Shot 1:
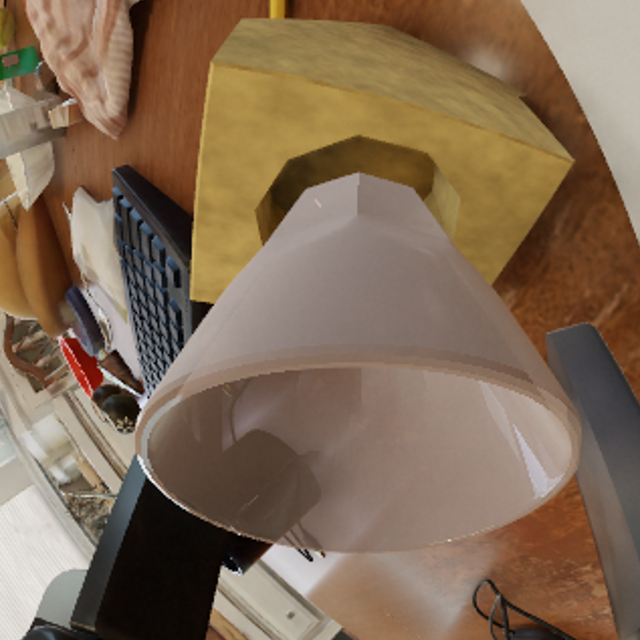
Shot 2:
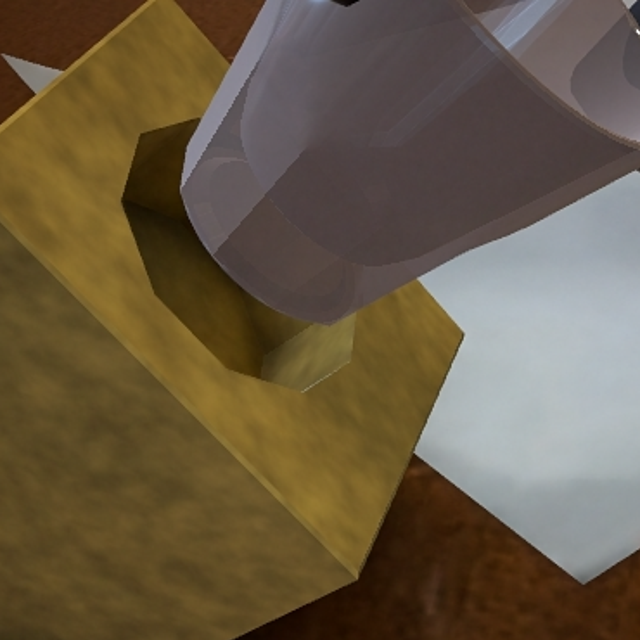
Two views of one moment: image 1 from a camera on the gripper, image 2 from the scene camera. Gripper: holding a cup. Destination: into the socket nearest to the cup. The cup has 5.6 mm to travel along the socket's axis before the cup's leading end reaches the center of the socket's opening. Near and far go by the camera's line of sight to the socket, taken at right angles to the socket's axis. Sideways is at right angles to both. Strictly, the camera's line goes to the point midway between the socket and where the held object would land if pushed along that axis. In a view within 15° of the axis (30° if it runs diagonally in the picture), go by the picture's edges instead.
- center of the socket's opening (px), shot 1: (359, 228)
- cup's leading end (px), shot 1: (360, 244)
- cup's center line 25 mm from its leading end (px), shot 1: (360, 325)
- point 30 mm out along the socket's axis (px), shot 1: (372, 333)
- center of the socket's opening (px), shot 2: (249, 252)
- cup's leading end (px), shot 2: (272, 233)
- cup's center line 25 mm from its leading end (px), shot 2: (377, 130)
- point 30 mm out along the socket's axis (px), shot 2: (385, 155)
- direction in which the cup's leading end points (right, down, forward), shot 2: [-0.68, 0.53, 0.50]
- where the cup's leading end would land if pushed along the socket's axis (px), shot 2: (248, 250)
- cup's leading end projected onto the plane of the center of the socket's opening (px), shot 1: (358, 228)
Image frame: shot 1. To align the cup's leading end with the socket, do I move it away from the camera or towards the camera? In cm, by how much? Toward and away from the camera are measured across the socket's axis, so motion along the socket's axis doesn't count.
0.0 cm
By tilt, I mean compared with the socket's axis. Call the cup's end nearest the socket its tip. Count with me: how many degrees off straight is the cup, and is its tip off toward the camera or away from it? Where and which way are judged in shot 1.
7 degrees, away from the camera.
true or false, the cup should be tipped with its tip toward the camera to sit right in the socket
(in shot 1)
true
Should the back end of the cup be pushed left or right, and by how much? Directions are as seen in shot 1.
Right, 4°
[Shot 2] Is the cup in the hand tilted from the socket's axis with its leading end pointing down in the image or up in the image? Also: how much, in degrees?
8° down
